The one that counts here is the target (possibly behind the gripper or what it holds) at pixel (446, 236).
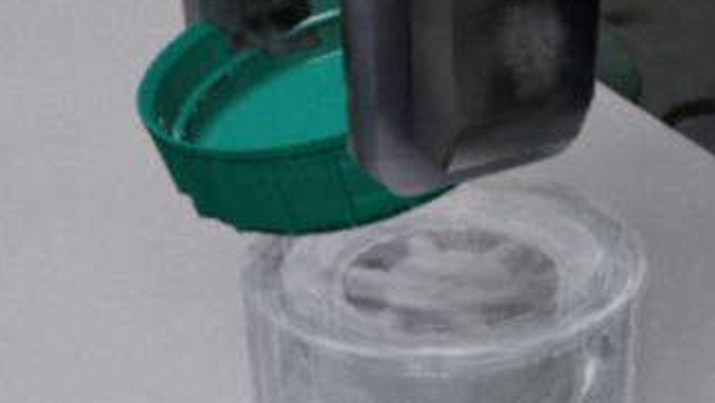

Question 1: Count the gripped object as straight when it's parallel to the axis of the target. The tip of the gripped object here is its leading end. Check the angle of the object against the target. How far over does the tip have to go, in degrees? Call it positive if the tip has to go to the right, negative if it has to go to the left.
-13°
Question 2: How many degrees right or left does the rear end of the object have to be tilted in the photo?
13° right.
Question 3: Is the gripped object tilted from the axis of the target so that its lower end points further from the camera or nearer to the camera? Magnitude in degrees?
7 deg further
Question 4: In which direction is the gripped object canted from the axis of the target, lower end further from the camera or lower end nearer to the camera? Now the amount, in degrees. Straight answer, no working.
7 deg further
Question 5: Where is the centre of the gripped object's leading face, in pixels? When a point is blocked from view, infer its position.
(359, 134)
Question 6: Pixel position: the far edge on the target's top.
(440, 167)
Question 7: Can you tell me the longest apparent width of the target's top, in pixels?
328
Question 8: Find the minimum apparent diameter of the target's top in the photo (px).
157
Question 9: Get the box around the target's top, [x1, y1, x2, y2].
[281, 167, 609, 325]
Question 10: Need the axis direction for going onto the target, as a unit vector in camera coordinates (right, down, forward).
[-0.01, 0.89, 0.46]
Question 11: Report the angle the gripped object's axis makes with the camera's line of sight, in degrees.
60
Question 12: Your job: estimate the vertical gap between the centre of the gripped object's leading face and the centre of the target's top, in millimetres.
13.0
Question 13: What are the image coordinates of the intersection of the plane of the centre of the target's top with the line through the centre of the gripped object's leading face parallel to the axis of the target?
(364, 239)
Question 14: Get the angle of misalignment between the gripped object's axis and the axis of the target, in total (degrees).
15
